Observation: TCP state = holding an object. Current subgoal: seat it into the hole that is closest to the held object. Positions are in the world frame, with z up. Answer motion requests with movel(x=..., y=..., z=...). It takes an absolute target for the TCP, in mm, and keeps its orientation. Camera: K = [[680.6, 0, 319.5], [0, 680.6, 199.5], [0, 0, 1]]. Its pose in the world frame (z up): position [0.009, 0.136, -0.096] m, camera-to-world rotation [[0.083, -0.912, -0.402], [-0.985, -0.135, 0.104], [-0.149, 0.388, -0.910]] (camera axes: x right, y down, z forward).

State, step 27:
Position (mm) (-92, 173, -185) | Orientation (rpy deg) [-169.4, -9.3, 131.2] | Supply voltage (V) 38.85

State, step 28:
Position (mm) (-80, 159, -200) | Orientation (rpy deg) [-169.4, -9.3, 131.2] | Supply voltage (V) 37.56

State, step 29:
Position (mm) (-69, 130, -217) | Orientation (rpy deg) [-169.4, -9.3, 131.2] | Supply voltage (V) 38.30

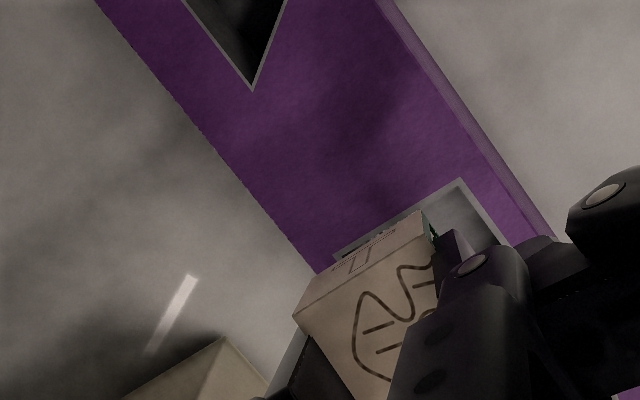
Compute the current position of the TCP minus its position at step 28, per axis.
(11, -29, -17)
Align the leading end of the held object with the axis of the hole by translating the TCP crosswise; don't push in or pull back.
movel(x=-72, y=121, z=-217)
